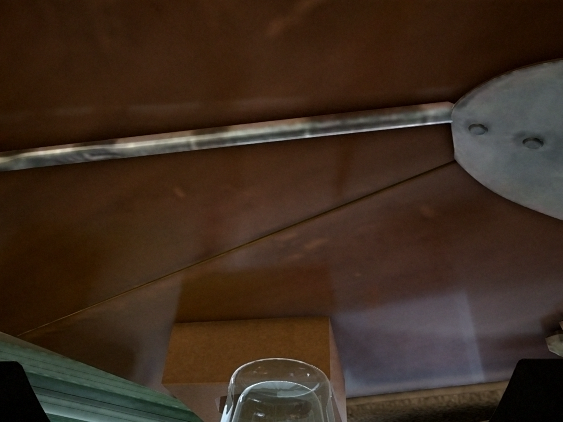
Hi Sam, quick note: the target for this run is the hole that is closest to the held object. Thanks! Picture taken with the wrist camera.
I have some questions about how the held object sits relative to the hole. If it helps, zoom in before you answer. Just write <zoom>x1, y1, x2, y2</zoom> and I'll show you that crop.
<zoom>130, 82, 470, 422</zoom>
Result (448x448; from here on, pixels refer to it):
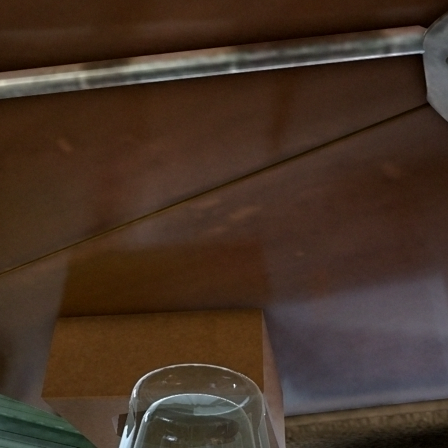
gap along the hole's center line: 2.8 mm
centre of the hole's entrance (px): (175, 429)
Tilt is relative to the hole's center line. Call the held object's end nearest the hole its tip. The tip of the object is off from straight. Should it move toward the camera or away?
toward
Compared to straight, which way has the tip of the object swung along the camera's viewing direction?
Away from the camera
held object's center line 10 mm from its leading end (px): (196, 428)
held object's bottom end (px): (197, 392)
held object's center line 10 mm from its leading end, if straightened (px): (196, 430)
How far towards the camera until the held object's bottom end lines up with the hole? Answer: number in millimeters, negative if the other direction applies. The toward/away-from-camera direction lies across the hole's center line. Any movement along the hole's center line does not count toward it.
-46.0
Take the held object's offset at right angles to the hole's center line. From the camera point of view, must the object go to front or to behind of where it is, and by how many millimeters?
To behind, 46.0 mm
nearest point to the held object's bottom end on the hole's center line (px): (175, 438)
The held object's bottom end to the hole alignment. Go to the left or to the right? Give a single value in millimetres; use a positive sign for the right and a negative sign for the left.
-6.1
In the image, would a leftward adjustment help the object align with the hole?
Yes
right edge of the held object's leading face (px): (261, 396)
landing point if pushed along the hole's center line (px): (198, 382)
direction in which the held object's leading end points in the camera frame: [0.04, -0.70, 0.71]
